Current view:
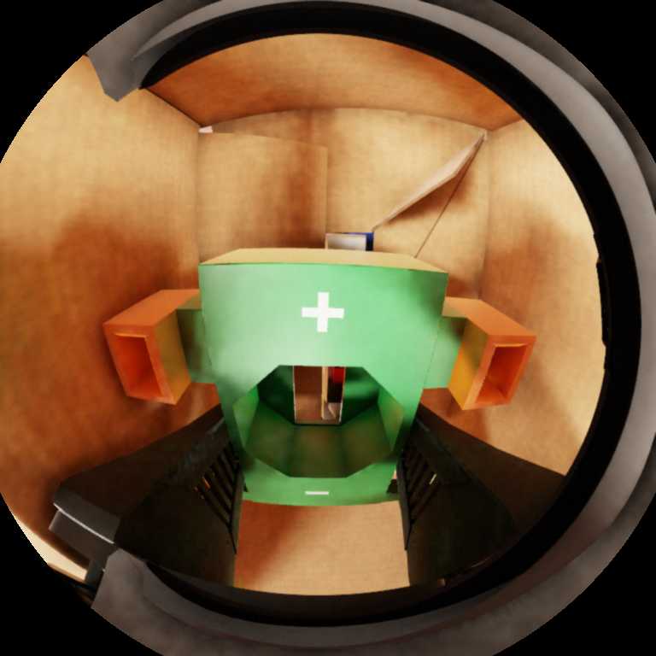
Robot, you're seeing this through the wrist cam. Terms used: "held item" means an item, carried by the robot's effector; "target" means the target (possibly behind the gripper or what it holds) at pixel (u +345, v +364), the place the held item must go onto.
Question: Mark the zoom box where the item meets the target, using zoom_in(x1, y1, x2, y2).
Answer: zoom_in(110, 170, 410, 470)
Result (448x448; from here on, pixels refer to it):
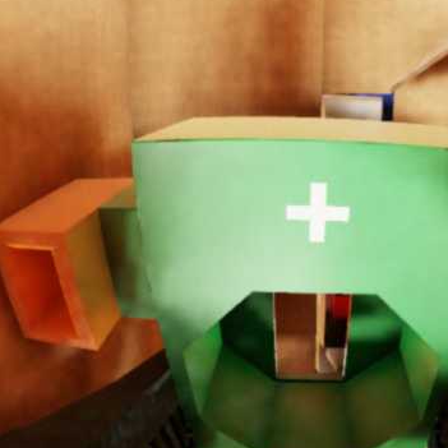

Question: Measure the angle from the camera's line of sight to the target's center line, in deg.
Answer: 31°

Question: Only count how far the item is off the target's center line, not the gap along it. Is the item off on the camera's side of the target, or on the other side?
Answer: the other side

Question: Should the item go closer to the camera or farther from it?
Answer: Closer

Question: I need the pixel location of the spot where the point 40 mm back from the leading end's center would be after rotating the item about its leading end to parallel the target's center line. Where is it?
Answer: (309, 424)

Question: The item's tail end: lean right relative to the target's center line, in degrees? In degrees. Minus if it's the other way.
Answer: 0

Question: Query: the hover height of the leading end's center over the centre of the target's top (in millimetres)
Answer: 3.4 mm

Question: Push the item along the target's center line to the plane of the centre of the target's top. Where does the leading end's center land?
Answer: (311, 301)

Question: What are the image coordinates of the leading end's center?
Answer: (311, 308)

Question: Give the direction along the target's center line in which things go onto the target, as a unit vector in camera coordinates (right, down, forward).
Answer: [-0.02, -0.39, 0.92]

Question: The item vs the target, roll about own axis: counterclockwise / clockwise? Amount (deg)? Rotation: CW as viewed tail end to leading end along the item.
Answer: clockwise, 1°

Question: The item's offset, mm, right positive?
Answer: -11.0 mm

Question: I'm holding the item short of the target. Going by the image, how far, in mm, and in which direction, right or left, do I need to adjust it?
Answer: 11.0 mm, right

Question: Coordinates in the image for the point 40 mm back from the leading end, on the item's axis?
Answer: (311, 426)

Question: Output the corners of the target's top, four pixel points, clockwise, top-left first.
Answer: (325, 218), (386, 220), (371, 349), (321, 349)

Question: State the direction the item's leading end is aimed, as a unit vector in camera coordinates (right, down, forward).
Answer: [-0.03, -0.40, 0.92]
